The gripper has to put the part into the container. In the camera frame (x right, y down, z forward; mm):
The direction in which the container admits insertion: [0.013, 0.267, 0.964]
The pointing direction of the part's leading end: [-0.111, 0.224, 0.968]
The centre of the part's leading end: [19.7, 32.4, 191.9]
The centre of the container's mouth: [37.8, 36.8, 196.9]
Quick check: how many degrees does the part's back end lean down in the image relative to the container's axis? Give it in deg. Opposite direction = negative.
+2

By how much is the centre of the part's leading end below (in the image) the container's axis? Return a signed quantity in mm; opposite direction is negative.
-2.9

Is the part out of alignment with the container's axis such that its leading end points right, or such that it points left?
left

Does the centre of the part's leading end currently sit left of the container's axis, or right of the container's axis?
left
